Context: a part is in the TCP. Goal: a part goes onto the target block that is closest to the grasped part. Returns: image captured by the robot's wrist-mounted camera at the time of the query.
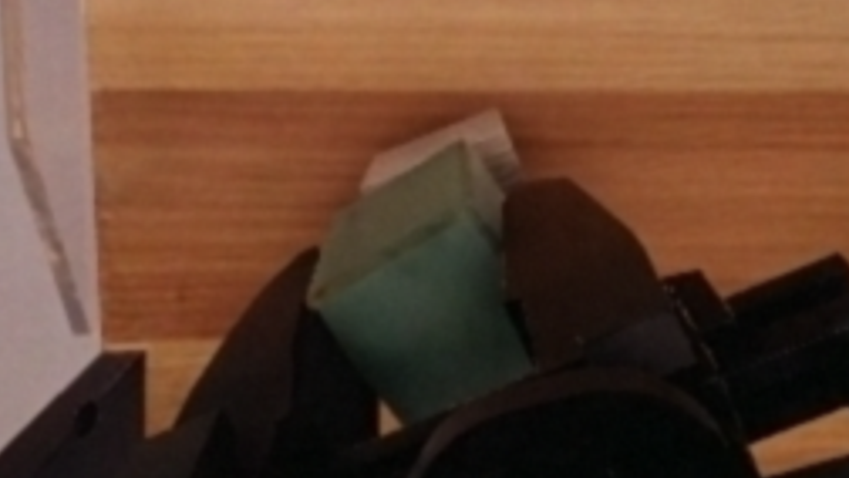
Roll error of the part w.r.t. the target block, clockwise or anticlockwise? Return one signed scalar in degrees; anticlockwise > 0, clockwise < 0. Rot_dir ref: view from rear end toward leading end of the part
11
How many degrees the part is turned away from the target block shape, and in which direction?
11° counterclockwise
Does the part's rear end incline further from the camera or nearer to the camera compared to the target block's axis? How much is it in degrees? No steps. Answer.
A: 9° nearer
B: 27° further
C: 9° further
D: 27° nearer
C
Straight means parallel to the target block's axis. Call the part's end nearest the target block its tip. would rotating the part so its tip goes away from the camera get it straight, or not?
yes
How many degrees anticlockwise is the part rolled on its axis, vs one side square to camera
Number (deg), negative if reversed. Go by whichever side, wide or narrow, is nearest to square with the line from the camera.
33
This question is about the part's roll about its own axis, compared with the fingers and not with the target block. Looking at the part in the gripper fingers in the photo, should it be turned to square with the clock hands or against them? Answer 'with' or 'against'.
with
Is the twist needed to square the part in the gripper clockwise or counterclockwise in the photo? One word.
clockwise
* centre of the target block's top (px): (460, 227)
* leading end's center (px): (441, 236)
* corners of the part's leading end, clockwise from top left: (331, 213), (464, 133), (547, 258), (419, 332)
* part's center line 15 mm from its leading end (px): (440, 279)
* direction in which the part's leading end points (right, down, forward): [-0.05, -0.24, 0.97]
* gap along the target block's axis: 3.1 mm
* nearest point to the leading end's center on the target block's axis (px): (460, 233)
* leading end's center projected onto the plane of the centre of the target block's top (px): (441, 231)
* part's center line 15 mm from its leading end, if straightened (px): (440, 266)
